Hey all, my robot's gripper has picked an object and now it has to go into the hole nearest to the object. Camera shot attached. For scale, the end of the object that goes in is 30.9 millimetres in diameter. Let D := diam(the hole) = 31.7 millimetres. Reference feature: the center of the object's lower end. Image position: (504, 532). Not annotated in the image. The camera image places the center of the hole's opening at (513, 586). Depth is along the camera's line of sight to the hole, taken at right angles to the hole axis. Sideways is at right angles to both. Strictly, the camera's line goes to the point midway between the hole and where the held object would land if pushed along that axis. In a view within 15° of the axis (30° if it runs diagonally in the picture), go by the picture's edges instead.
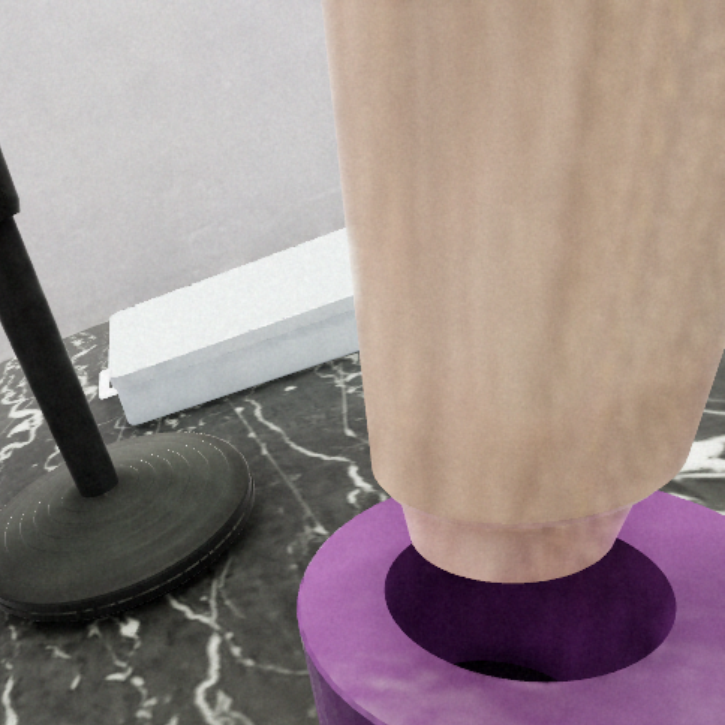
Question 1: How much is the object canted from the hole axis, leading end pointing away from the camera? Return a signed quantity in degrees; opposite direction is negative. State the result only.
-1

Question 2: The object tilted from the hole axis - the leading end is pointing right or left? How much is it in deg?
Right, 1 degree

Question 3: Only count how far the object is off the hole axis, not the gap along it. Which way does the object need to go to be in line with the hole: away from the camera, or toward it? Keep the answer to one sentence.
It needs to go toward the camera.

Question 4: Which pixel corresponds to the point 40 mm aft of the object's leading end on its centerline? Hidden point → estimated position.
(534, 162)

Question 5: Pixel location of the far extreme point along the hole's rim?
(520, 515)

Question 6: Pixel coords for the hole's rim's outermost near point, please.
(505, 679)

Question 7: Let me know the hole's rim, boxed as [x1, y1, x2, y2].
[384, 515, 676, 682]

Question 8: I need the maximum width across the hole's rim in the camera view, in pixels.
292 px

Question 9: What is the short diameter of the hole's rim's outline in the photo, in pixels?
164 px

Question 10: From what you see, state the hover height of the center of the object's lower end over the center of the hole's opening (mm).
7.5 mm

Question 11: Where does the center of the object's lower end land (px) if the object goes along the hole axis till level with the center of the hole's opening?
(500, 575)
